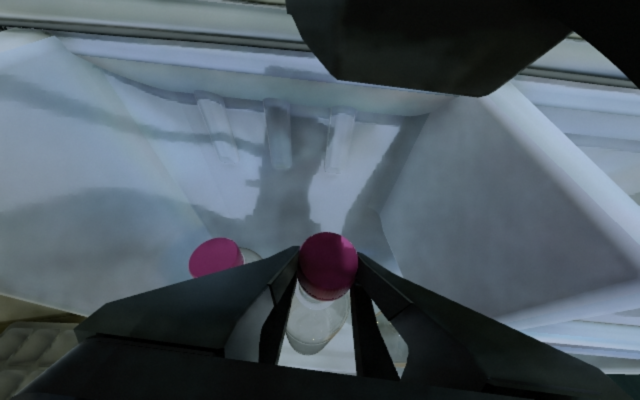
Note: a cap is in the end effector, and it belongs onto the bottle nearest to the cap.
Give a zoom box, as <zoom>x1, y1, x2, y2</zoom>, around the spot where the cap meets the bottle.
<zoom>270, 210, 410, 350</zoom>
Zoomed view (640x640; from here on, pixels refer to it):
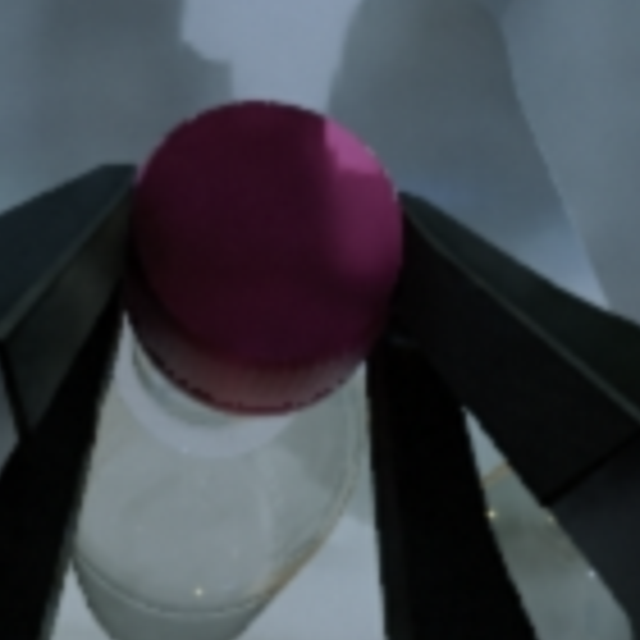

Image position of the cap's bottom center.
(252, 275)

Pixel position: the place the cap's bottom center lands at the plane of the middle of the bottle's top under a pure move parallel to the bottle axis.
(233, 354)

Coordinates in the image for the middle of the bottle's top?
(217, 317)

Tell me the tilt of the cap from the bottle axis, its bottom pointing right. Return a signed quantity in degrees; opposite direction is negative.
-1

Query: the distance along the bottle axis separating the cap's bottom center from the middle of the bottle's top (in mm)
28.1 mm

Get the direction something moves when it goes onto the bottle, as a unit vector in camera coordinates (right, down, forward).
[-0.08, 0.68, 0.73]

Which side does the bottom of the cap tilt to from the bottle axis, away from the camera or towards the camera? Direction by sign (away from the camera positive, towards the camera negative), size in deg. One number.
+1

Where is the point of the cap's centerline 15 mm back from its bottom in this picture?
(268, 220)

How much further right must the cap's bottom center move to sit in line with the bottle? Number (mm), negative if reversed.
-3.3

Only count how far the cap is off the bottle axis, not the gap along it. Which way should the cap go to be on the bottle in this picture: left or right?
left

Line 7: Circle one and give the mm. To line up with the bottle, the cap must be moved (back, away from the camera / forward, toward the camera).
Back, away from the camera, 4.6 mm

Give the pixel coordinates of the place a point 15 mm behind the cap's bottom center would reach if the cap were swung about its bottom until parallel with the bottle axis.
(266, 218)

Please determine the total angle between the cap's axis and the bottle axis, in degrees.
1°
